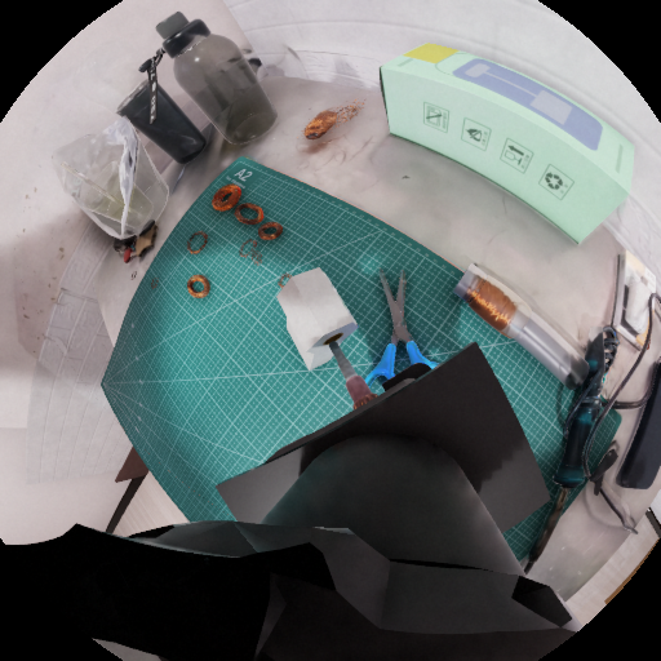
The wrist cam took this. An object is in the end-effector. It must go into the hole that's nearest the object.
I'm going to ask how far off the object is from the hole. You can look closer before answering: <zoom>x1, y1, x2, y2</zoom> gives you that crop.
<zoom>270, 300, 400, 430</zoom>
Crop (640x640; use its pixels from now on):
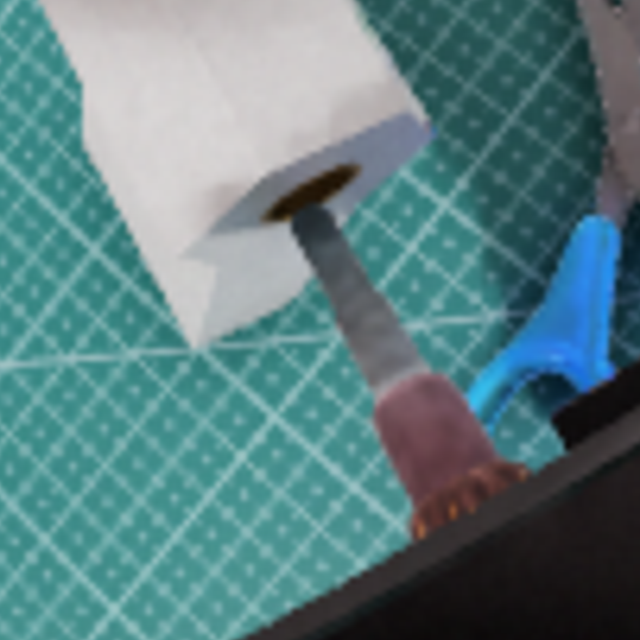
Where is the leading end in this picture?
(306, 213)
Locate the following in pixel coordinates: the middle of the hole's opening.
(312, 194)
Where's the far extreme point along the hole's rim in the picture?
(317, 204)
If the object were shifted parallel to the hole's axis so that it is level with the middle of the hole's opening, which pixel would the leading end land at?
(300, 202)
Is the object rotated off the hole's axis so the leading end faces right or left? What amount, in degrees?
right, 1°
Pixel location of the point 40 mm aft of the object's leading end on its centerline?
(439, 450)
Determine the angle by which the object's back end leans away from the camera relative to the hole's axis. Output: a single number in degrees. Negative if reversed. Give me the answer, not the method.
-10
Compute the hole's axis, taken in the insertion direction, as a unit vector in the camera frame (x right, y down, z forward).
[-0.48, -0.83, 0.28]
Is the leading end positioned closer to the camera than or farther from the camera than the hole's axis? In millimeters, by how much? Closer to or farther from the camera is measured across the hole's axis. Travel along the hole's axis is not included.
Hard to tell from this view: probably between 12.0 mm closer and 4.0 mm farther. I'd look again from closer, or from another side.
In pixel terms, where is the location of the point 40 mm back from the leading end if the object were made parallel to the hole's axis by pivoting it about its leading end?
(445, 454)
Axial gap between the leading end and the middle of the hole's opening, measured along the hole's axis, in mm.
1.9 mm
